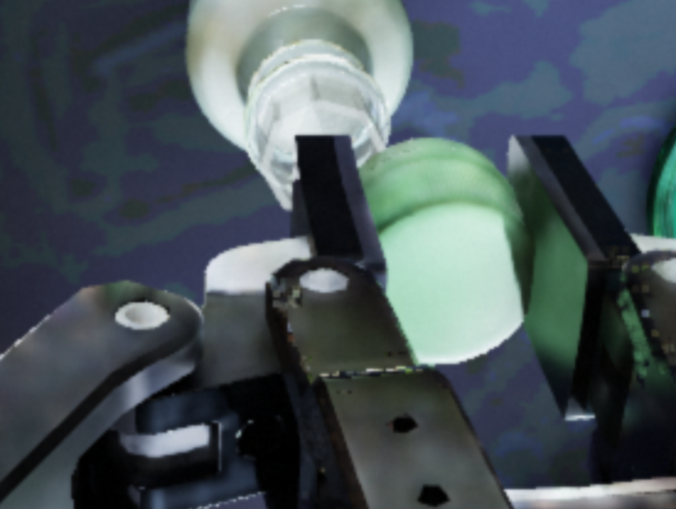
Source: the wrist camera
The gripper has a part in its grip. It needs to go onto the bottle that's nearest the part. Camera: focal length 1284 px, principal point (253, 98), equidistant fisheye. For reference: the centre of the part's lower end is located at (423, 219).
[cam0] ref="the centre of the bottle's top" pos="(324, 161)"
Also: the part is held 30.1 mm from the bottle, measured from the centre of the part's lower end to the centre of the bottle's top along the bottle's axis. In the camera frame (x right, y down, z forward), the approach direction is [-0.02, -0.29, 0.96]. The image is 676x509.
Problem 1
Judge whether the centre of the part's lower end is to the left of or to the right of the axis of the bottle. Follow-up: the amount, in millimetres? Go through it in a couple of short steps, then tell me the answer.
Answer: Leading end at (423, 219), bottle at (324, 161)
Gap along the axis ≈ 30.1 mm
Pushed straight on, it lands at (395, 148)
Its miss has a component of 71.8 px to the right
Scale that way ≈ 6.22 px/mm
Offset = 71.8 / 6.22 = 11.5 mm
Final answer: 11.5 mm right
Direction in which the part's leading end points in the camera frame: [-0.04, -0.37, 0.93]
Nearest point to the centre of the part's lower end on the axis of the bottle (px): (341, 234)
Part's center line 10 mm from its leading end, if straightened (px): (434, 248)
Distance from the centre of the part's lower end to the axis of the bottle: 11.7 mm
